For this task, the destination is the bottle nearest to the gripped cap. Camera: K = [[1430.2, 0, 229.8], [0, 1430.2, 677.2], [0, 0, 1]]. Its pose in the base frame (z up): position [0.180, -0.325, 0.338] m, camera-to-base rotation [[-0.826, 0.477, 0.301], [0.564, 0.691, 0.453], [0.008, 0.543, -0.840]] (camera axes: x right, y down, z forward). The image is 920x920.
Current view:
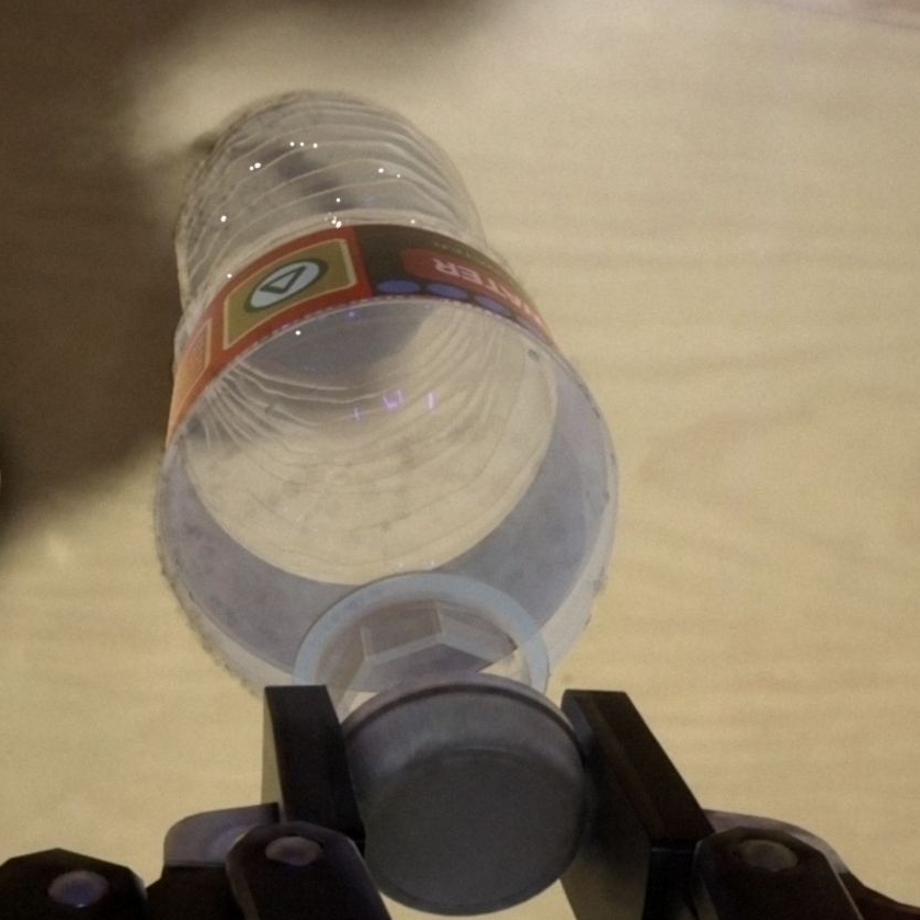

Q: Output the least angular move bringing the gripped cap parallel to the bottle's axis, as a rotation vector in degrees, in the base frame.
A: [-1, 1, 0]
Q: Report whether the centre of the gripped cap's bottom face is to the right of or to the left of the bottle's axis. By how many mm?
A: right, 0.4 mm
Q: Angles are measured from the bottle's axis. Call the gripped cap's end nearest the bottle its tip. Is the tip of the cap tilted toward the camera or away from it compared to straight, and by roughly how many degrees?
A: Away from the camera, 2°
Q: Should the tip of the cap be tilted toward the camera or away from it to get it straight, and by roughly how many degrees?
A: Toward the camera, 2°
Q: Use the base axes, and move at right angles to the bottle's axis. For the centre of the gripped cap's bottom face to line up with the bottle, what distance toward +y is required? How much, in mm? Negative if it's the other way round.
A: -2.2
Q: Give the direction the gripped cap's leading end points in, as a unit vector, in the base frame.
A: [0.02, 0.02, -1.00]
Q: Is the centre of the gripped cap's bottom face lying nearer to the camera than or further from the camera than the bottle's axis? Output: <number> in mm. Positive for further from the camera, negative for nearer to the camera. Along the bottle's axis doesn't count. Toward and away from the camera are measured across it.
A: 2.2
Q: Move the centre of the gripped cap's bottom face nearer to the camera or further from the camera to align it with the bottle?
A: nearer
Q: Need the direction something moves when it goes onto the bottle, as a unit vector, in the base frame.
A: [0.00, 0.00, -1.00]
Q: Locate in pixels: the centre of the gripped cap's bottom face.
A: (449,773)
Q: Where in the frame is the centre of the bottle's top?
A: (433,721)
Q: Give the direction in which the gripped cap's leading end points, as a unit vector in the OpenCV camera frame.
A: [-0.01, -0.52, 0.85]
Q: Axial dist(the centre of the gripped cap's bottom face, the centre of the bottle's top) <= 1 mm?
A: no
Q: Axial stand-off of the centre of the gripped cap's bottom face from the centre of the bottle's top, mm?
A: 7.5 mm
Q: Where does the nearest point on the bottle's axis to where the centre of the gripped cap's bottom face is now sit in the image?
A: (442,758)
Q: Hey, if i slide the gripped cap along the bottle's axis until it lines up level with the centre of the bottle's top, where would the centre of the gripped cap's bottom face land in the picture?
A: (440,735)
